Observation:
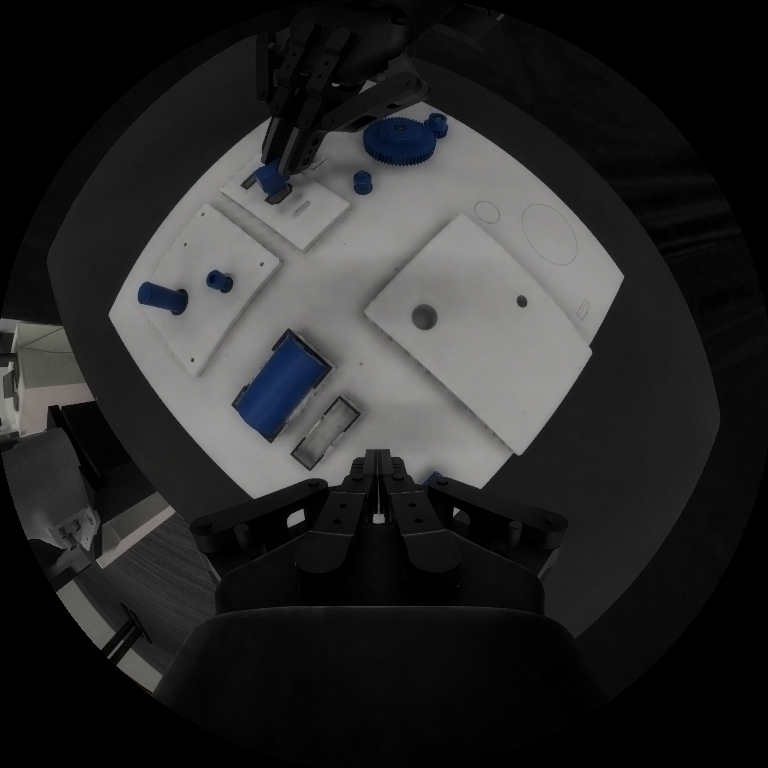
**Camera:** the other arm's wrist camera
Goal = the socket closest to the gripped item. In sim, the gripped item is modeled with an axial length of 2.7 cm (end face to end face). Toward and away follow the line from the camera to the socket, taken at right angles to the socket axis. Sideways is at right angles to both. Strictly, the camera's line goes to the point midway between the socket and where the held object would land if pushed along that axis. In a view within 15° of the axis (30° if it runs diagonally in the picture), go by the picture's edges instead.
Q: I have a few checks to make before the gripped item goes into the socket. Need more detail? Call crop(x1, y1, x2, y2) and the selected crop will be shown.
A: crop(240, 130, 340, 230)
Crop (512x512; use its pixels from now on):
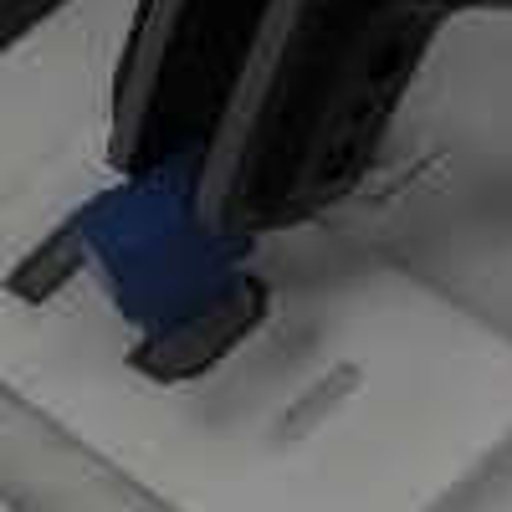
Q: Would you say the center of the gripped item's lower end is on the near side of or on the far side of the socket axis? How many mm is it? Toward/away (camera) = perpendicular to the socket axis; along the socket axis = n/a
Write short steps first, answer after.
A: Bottom at [190, 301], socket at [203, 327]
Gap along the axis ≈ 6.6 mm
Pushed straight in, it lands at [204, 325]
Its miss has a component of 1.8 px to the far side
Scale that way ≈ 4.33 px/mm
Offset = 1.8 / 4.33 = 0.4 mm
=> 0.4 mm to the far side
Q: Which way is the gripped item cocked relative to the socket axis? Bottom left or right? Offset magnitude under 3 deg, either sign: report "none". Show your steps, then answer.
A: Bottom at [190, 301]
20 mm back along its center line: [161, 225]
If it were straight, that would be at [146, 226]
The difference has a component of 14.0 px right
At about 7.32 px/mm, that's 14.0 / 7.32 = 1.9 mm
Its upper end leans asin(1.9 / 20) = 5° that way, so its bottom points left
=> Left
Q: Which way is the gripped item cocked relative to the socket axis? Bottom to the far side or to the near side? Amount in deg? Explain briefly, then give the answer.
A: Bottom at [190, 301]
20 mm back along its center line: [161, 225]
If it were straight, that would be at [146, 226]
The difference has a component of 6.7 px to the near side
At about 4.35 px/mm, that's 6.7 / 4.35 = 1.5 mm
Its upper end leans asin(1.5 / 20) = 4° that way, so its bottom points to the far side
=> 4 deg to the far side
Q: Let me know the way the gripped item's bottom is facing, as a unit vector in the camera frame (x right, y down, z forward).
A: [-0.14, -0.09, 0.99]
